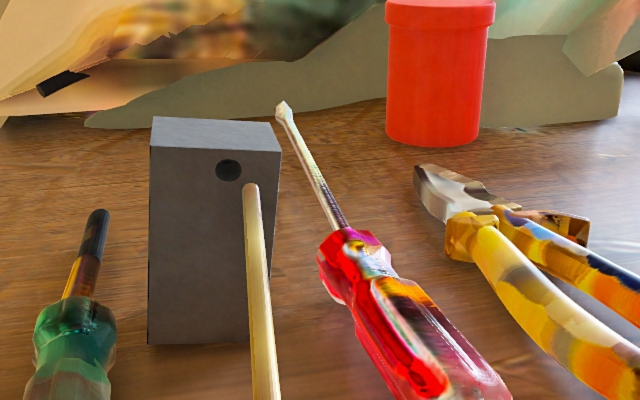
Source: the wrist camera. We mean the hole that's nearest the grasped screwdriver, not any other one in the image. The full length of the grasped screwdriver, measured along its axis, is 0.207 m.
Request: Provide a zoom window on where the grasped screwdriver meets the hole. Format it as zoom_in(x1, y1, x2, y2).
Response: zoom_in(150, 100, 290, 240)
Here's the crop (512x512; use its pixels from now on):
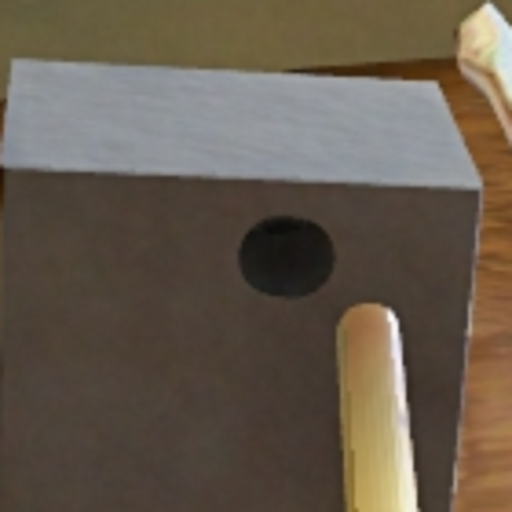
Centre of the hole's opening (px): [286, 257]
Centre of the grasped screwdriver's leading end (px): [368, 328]
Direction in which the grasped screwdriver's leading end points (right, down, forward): [-0.08, -0.45, 0.89]
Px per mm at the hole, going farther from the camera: 11.5
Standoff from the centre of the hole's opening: 22.8 mm
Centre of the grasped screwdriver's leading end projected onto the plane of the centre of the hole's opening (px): [340, 224]

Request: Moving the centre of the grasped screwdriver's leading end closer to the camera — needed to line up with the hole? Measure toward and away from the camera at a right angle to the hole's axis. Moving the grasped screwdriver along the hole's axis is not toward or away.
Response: No

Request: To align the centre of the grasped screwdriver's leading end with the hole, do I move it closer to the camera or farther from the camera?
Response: Farther

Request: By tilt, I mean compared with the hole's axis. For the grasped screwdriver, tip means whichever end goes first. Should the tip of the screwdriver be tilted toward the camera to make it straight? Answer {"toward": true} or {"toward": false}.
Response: {"toward": false}

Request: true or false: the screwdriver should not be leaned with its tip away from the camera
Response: false

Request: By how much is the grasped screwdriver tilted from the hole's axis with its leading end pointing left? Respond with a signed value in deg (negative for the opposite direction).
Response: -7.3
